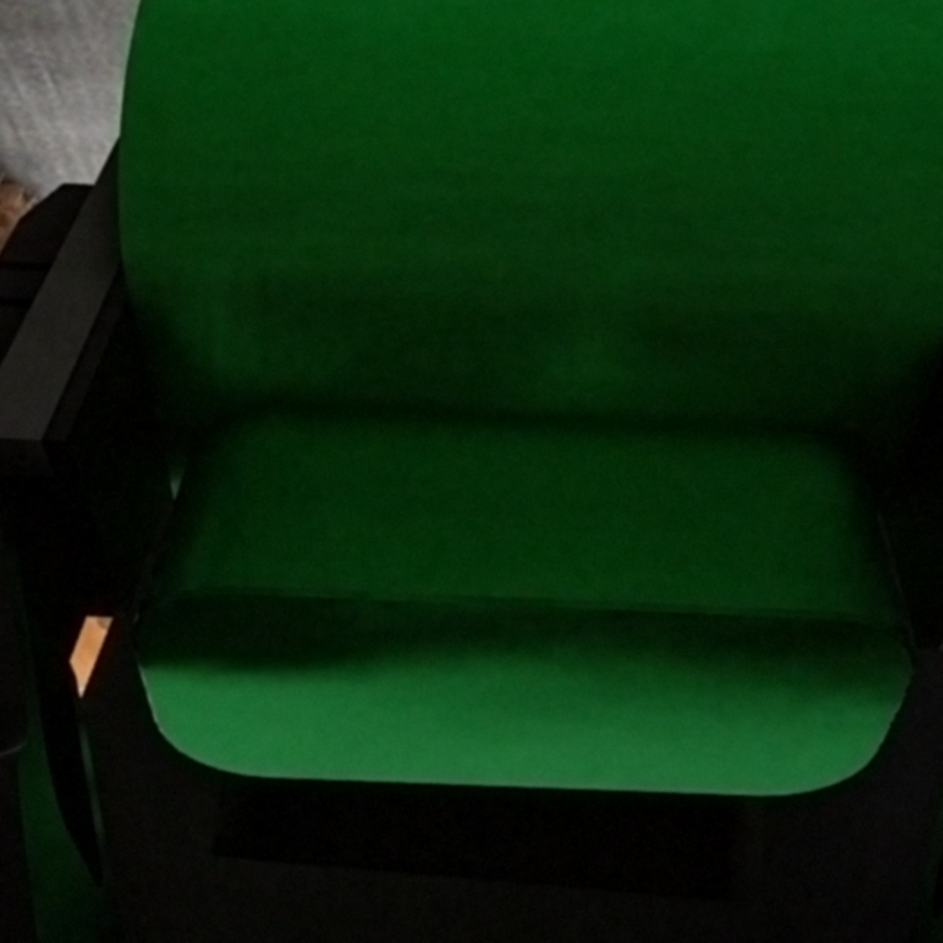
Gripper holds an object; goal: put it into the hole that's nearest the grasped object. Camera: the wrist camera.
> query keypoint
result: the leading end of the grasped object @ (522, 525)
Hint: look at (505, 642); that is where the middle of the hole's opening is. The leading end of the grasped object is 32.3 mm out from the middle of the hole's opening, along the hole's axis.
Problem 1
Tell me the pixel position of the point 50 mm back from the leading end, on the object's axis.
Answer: (552, 127)

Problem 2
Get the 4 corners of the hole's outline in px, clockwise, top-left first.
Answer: (304, 449), (738, 485), (782, 905), (190, 854)

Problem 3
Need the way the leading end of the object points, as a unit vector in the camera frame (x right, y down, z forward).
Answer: [-0.06, 0.80, 0.60]

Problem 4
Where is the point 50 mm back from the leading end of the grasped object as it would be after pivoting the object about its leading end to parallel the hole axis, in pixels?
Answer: (553, 131)

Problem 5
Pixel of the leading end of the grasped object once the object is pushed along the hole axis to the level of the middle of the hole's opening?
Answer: (509, 686)

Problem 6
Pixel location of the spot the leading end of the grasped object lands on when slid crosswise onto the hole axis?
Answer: (517, 480)

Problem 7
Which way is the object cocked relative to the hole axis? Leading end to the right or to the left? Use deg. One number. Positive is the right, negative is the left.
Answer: 0

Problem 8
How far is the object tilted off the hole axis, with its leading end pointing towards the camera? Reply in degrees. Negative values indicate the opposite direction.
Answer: 1

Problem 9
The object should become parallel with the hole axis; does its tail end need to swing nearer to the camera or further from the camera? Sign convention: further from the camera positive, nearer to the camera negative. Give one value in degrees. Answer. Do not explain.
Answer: -1

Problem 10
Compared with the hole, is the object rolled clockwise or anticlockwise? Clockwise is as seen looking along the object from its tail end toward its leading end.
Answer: Anticlockwise

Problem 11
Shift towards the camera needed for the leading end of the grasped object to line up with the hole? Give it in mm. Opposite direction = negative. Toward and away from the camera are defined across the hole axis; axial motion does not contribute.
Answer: -5.7
